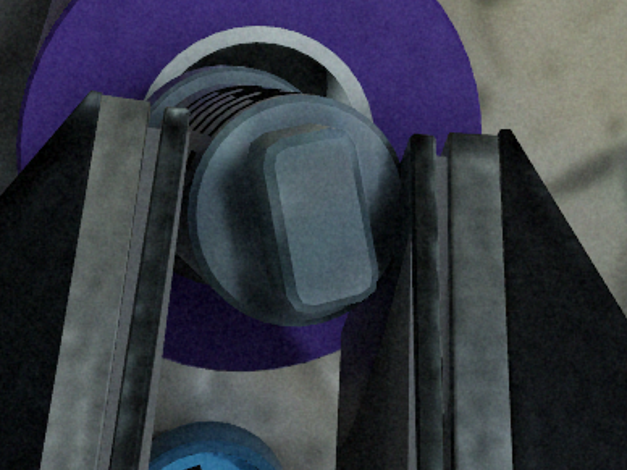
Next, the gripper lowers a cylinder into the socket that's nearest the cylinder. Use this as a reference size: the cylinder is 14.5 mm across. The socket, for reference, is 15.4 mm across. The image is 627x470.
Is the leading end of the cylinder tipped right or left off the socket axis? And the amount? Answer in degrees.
Left, 9 degrees
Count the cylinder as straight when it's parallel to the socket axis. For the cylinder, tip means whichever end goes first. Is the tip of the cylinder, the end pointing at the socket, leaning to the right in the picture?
No
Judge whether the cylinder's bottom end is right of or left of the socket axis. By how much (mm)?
Left, 2.8 mm
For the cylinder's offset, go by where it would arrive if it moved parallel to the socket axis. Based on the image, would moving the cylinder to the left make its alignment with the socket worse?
Yes
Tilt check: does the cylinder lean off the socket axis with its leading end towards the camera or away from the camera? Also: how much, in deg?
Away, 9 degrees
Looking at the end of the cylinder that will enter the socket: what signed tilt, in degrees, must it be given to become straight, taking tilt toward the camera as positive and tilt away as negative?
9°
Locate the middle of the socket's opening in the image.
[255, 146]
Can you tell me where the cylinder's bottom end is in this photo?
[220, 169]
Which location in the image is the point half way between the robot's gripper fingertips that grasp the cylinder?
[272, 273]
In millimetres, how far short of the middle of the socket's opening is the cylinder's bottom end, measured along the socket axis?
4.0 mm
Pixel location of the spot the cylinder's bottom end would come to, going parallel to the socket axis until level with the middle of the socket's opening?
[217, 154]
